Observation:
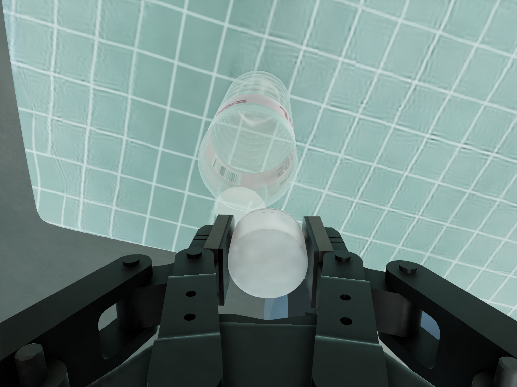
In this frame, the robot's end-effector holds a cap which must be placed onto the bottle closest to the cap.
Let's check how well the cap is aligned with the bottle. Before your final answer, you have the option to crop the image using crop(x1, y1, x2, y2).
crop(200, 130, 360, 290)
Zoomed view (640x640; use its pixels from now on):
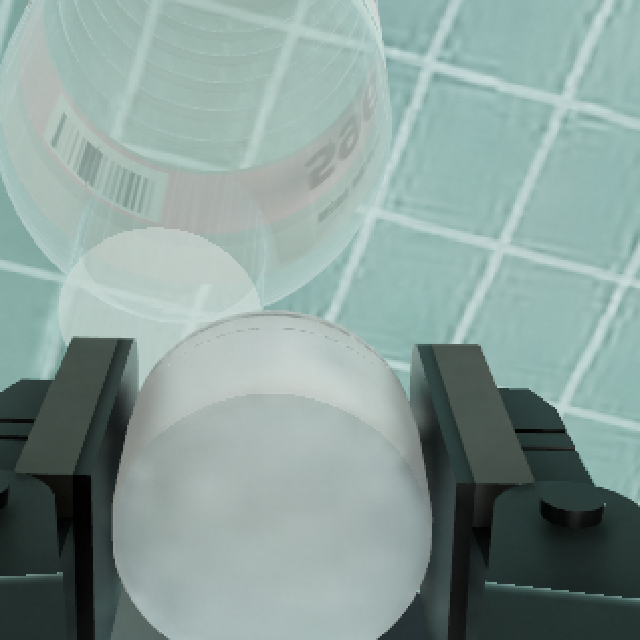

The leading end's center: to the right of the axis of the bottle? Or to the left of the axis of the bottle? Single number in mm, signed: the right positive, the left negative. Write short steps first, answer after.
Leading end at [272, 441], bottle at [160, 319]
Gap along the axis ≈ 29.1 mm
Pushed straight on, it lands at [276, 305]
Its miss has a component of 114.5 px to the right
Scale that way ≈ 7.94 px/mm
Offset = 114.5 / 7.94 = 14.4 mm
Answer: 14.4

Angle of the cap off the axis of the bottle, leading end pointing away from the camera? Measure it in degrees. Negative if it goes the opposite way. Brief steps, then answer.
Leading end at [272, 441]
20 mm back along its center line: [271, 534]
If it were straight, that would be at [268, 564]
The difference has a component of 27.7 px nearer to the camera
At about 8.19 px/mm, that's 27.7 / 8.19 = 3.4 mm
Its back end leans asin(3.4 / 20) = 10° that way, so its leading end points further from the camera
Answer: 10

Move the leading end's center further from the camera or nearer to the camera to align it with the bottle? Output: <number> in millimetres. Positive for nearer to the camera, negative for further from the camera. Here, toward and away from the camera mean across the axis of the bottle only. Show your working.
Leading end at [272, 441], bottle at [160, 319]
Gap along the axis ≈ 29.1 mm
Pushed straight on, it lands at [276, 305]
Its miss has a component of 24.7 px nearer to the camera
Scale that way ≈ 6.8 px/mm
Offset = 24.7 / 6.8 = 3.6 mm
Answer: -3.6

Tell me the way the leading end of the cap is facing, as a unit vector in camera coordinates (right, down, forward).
[0.03, -0.32, 0.95]

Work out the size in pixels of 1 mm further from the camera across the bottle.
6.7

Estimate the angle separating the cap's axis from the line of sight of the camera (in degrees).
26

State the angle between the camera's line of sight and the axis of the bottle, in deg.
31
